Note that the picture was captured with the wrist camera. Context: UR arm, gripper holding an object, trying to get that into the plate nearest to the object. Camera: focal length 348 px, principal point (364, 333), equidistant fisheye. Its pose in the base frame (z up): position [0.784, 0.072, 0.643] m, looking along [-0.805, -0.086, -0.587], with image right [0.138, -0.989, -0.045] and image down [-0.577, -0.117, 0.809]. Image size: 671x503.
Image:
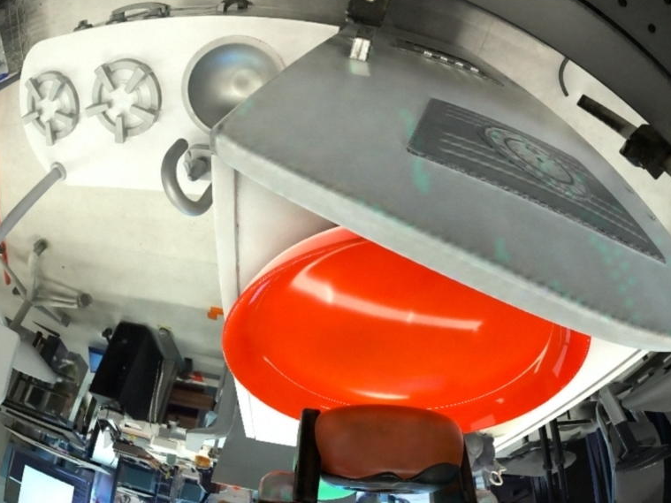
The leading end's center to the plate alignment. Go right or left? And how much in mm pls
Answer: Right, 9.3 mm
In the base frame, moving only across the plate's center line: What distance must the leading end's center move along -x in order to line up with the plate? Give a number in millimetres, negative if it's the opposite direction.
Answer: 20.4
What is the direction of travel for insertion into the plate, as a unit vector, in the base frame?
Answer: [0.00, 0.00, -1.00]
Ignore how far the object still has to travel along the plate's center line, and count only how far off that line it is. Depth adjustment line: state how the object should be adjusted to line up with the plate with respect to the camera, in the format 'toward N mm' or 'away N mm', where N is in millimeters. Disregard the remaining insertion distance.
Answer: away 23.1 mm
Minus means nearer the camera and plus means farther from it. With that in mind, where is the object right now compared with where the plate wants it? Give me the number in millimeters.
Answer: -23.1 mm
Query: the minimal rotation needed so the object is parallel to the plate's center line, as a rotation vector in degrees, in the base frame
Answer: [1, 8, 0]
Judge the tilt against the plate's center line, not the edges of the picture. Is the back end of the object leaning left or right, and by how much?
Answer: Left, 3°
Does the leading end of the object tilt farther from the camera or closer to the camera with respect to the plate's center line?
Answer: Closer
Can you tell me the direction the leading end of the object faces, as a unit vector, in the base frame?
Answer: [0.14, -0.01, -0.99]
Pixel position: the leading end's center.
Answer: (386, 421)
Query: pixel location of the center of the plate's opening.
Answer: (407, 380)
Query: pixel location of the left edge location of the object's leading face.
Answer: (318, 417)
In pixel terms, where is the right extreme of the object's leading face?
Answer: (455, 423)
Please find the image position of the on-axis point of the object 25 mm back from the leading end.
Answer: (382, 483)
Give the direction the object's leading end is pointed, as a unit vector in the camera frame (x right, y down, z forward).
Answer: [0.08, -0.88, 0.47]
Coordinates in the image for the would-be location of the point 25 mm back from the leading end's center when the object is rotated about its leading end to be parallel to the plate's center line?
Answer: (385, 482)
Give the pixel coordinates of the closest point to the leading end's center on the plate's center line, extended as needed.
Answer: (408, 439)
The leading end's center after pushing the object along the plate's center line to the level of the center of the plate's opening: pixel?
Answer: (387, 355)
